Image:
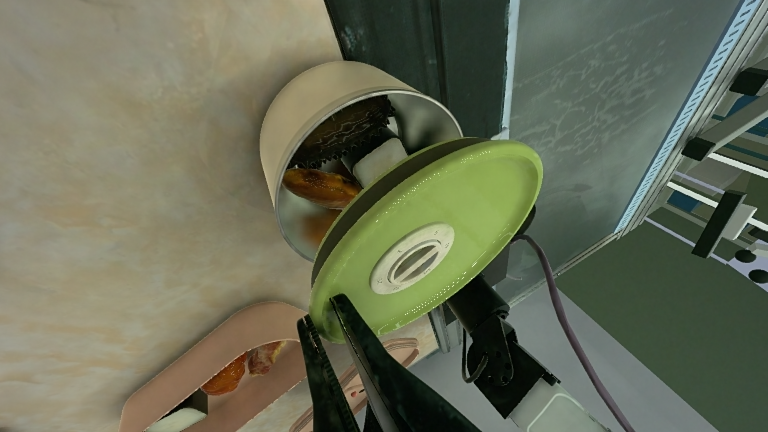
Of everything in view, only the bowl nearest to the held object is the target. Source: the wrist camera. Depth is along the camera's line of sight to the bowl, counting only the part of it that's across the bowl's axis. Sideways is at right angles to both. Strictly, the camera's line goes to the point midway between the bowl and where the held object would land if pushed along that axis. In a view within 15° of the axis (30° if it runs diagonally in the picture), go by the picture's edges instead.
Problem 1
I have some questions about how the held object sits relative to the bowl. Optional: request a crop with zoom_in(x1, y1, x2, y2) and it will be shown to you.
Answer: zoom_in(190, 0, 610, 420)
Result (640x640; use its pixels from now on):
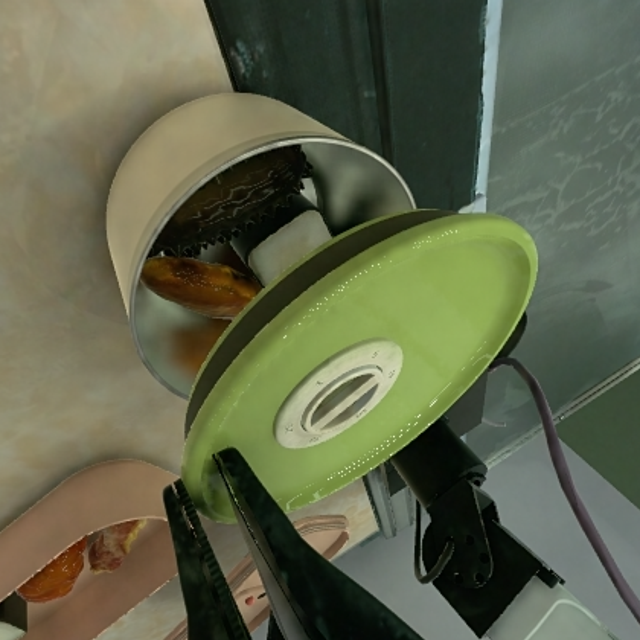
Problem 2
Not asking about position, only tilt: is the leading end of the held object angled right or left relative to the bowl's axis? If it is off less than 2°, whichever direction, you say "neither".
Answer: neither
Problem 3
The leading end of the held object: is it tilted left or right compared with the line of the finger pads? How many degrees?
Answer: 1° right
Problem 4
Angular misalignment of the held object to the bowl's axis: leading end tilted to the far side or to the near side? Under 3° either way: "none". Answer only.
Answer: near side
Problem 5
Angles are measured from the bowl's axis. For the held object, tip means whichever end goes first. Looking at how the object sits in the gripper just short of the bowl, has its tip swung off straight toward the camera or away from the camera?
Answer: Its tip has swung 9° toward the camera.
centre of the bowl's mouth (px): [291, 298]
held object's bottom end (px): [348, 363]
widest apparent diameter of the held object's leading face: 358 px
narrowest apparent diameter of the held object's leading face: 170 px
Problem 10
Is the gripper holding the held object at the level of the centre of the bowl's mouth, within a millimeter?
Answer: no
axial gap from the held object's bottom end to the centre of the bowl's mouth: 38.5 mm
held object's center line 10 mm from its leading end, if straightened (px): [366, 384]
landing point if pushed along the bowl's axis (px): [294, 297]
